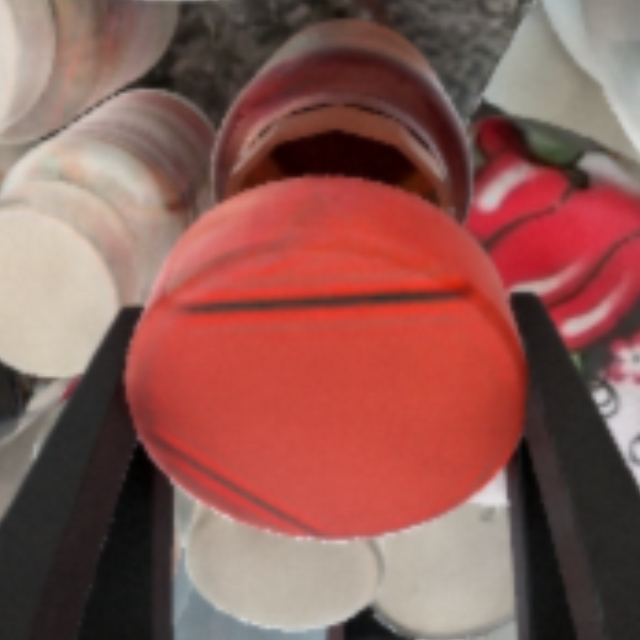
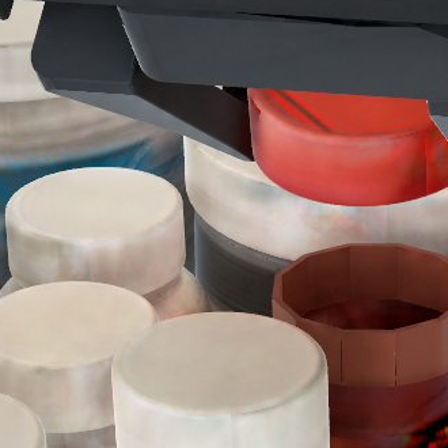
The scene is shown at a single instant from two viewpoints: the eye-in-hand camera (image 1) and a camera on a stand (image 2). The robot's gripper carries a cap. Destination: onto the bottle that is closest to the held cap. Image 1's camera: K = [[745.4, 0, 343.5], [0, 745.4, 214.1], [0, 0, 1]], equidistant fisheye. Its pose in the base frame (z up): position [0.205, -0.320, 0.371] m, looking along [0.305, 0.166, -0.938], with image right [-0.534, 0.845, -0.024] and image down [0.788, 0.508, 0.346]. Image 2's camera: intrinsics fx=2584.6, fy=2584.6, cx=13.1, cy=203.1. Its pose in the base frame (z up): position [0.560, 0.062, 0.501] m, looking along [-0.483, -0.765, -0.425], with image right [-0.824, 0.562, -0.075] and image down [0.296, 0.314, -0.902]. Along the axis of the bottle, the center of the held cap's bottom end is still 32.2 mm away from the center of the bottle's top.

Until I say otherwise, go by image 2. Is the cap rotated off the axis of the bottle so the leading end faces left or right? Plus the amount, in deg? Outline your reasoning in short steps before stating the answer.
Leading end at (369, 145)
10 mm back along its center line: (367, 102)
If it were straight, that would be at (368, 99)
The difference has a component of 1.6 px left
At about 5.08 px/mm, that's 1.6 / 5.08 = 0.3 mm
Its tail end leans asin(0.3 / 10) = 2° that way, so its leading end points right
So: Right, 2°
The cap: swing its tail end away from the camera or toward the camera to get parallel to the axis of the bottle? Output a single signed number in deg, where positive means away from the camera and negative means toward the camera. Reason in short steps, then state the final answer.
If it were straight, the cap would be seen about 66° from end-on
It's seen about 58° from end-on
Its tail end leans 66 - 58 = 8° toward the camera, so its leading end points away from the camera
So: 8
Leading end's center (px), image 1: (329, 336)
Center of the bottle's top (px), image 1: (335, 239)
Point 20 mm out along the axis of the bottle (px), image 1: (330, 291)
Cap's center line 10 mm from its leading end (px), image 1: (327, 387)
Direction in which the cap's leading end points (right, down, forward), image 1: [0.02, -0.47, 0.88]
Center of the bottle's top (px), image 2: (371, 286)
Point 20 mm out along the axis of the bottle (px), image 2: (369, 198)
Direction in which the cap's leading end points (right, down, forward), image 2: [0.12, 0.84, 0.54]
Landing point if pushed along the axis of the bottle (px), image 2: (372, 287)
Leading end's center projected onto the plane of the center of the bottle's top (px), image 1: (337, 242)
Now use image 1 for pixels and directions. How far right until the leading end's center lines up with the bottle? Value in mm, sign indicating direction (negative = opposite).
-0.4
